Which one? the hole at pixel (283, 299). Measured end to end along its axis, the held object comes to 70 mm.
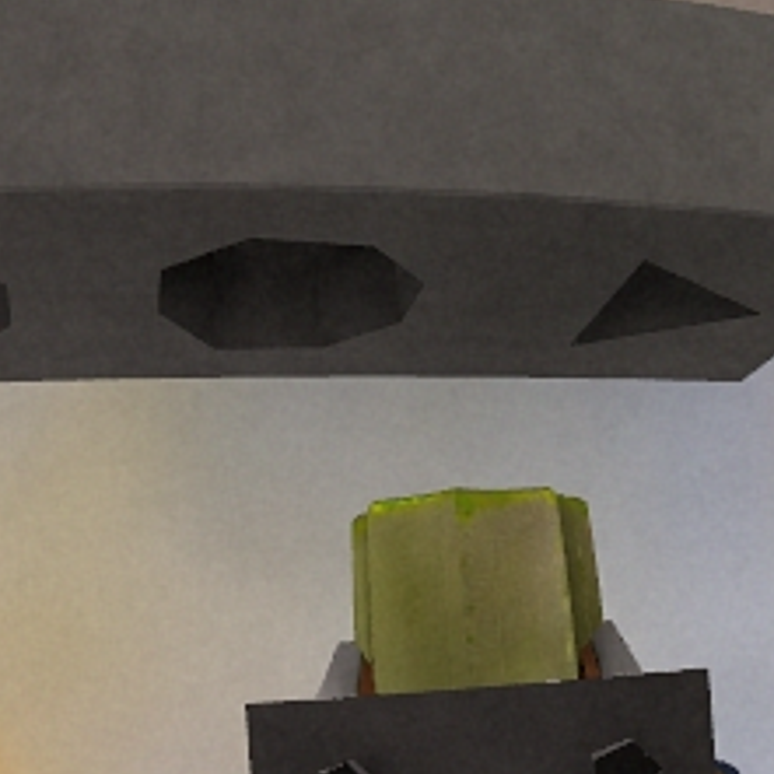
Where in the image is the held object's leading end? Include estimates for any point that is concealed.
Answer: (463, 506)
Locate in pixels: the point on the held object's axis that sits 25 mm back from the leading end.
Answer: (475, 661)
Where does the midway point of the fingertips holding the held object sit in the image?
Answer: (480, 697)
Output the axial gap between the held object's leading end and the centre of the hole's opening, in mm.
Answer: 36.0 mm
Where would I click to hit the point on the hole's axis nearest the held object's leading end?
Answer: (295, 509)
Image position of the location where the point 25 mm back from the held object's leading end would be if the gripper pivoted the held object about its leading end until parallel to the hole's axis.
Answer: (477, 660)
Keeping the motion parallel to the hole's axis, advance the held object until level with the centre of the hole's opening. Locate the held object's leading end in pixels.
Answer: (443, 303)
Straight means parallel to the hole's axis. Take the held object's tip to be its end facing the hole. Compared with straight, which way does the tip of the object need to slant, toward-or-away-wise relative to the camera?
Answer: Away from the camera
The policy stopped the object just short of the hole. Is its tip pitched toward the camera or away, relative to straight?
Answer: Its tip is pitched toward the camera.
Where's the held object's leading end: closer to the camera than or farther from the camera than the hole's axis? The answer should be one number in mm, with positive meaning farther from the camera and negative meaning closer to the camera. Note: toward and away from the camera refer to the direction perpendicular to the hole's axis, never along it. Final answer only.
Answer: 6.2
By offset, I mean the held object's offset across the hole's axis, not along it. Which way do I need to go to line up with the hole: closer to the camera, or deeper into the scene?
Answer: Closer to the camera.
